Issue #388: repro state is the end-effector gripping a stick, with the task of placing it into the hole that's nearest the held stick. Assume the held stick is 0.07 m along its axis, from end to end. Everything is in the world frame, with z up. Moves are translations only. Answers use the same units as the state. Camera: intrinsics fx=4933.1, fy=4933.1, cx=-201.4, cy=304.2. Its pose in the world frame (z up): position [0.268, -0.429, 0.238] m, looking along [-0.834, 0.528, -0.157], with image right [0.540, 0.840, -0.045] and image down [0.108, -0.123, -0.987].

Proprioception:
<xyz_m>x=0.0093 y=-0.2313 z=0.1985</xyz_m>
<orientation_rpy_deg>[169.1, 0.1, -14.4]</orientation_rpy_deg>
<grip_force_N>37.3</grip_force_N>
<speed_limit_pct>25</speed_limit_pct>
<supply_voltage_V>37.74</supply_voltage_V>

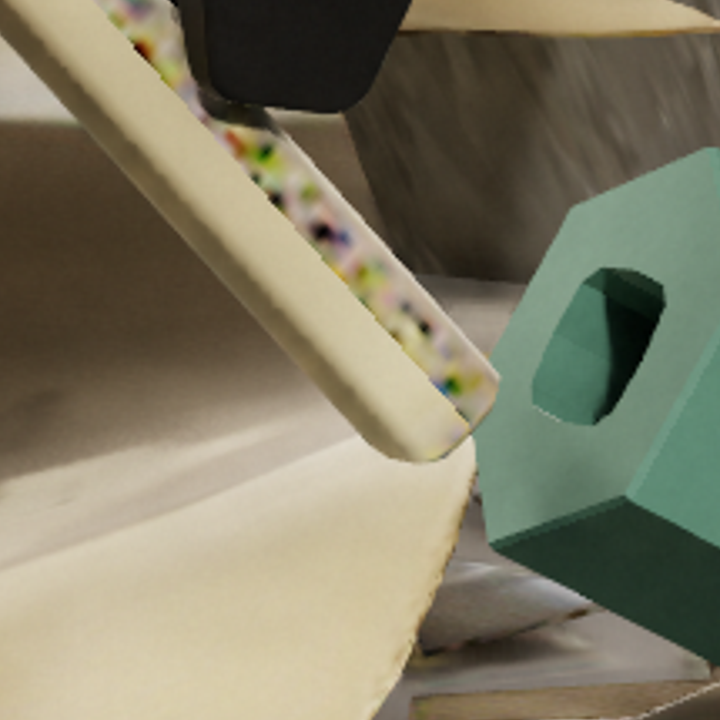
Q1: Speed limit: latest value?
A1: 25%
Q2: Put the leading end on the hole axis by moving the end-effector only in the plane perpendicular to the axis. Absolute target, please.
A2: x=0.0137 y=-0.2276 z=0.2065
